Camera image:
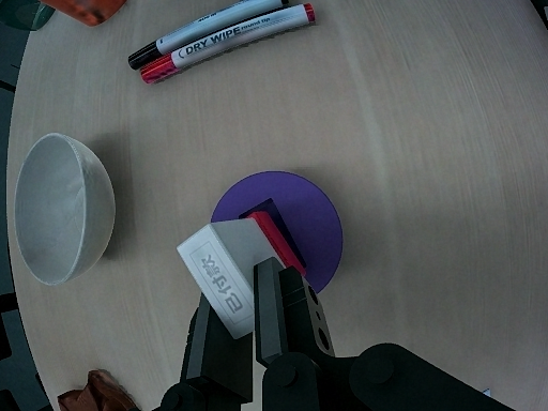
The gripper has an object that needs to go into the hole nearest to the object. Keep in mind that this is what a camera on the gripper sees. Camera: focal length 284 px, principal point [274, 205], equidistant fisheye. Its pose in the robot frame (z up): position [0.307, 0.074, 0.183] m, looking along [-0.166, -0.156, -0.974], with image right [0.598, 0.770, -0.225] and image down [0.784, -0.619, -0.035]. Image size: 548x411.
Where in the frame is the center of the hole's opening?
[271, 240]
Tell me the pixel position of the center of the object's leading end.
[271, 251]
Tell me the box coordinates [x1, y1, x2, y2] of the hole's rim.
[237, 197, 307, 283]
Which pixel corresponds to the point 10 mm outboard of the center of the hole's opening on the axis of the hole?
[267, 242]
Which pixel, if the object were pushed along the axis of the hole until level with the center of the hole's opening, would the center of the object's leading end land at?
[273, 250]
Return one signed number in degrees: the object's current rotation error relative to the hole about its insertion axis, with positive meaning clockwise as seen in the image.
-6
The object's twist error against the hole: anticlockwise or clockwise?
The twist error is anticlockwise.
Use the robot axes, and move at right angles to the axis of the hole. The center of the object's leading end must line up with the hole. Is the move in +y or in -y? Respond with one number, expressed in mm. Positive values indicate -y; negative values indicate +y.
-2
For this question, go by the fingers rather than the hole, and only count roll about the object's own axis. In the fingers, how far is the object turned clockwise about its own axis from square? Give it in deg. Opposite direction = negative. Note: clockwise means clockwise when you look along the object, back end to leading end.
-6
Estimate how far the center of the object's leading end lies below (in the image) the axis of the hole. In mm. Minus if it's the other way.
5
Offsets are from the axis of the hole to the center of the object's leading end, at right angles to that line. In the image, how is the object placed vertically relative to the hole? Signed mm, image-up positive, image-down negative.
-5 mm
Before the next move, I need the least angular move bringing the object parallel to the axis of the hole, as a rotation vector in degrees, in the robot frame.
[-1, -2, 0]
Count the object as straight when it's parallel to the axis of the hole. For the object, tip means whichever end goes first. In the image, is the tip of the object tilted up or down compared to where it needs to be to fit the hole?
up
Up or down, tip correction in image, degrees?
Down 2°
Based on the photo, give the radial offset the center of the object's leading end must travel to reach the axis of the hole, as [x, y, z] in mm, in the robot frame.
[-4.4, 2.4, 0.0]
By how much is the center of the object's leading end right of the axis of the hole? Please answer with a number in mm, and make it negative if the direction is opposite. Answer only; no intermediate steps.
1
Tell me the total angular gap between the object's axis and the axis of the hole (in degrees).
2
